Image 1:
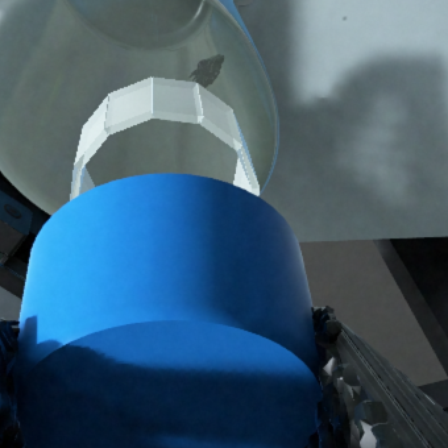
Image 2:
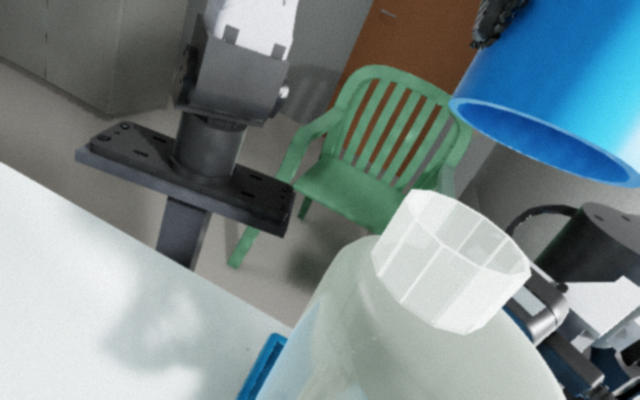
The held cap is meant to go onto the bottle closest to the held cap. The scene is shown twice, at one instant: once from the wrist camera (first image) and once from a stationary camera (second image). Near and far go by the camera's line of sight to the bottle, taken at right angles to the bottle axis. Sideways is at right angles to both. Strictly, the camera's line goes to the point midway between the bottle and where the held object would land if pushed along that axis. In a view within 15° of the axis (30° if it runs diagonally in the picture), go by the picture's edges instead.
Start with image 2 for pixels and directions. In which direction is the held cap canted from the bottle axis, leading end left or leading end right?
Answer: right
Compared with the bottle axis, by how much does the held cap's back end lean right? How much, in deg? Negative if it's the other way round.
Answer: -5
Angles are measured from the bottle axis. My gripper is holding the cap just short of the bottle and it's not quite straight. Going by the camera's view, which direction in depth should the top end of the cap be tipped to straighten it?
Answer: Toward the camera
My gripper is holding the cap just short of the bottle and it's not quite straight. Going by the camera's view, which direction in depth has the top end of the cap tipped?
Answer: Away from the camera
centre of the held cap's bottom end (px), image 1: (166,275)
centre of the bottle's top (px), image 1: (164,200)
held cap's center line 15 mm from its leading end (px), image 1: (168,369)
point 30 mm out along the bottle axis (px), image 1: (168,304)
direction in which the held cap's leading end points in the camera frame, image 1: [-0.02, -0.58, 0.81]
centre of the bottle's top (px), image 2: (466,228)
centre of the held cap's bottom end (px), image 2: (533,142)
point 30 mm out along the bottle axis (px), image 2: (553,113)
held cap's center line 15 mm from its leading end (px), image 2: (577,74)
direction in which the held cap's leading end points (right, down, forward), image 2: [-0.46, 0.87, 0.19]
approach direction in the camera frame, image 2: [-0.39, 0.80, 0.47]
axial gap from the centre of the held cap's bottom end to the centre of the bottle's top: 23.6 mm
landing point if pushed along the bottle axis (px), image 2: (467,229)
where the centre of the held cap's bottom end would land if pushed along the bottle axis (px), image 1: (163,198)
